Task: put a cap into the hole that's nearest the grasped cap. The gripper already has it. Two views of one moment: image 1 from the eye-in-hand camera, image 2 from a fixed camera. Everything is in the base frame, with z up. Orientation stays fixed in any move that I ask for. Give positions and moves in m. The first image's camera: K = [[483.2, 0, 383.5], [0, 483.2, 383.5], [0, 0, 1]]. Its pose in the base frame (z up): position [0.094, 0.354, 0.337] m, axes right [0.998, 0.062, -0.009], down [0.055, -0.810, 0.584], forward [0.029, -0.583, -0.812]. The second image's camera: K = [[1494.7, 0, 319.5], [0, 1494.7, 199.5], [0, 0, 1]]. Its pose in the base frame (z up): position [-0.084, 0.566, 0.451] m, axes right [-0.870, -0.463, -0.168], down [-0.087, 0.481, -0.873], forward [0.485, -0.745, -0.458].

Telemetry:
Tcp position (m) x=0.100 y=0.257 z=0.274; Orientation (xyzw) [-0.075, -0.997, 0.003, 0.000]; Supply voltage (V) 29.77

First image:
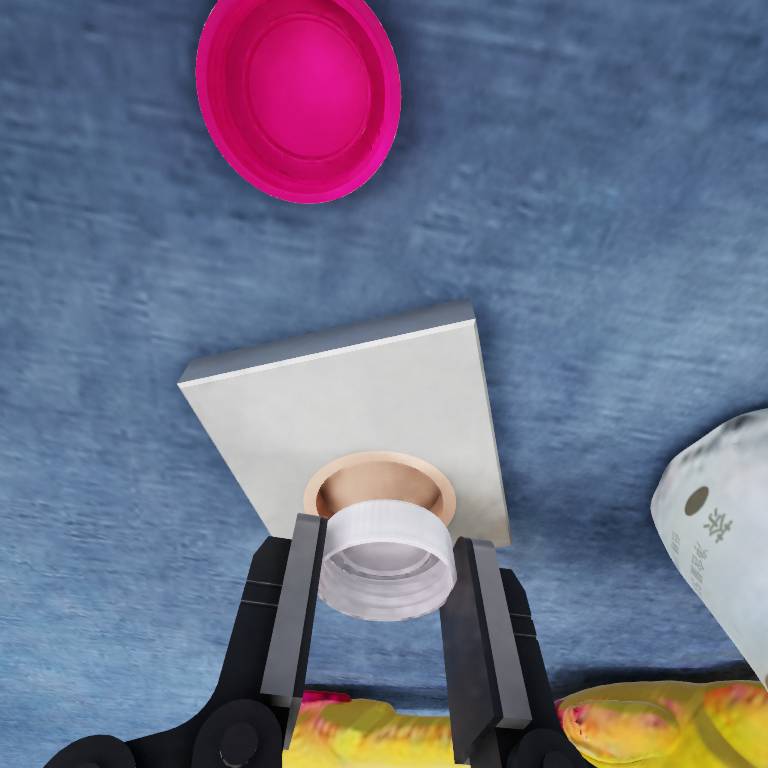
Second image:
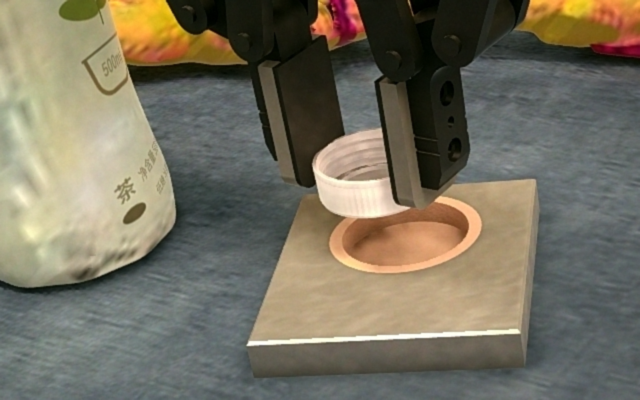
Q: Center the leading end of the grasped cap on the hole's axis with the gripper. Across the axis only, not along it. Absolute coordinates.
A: x=0.099 y=0.248 z=0.274
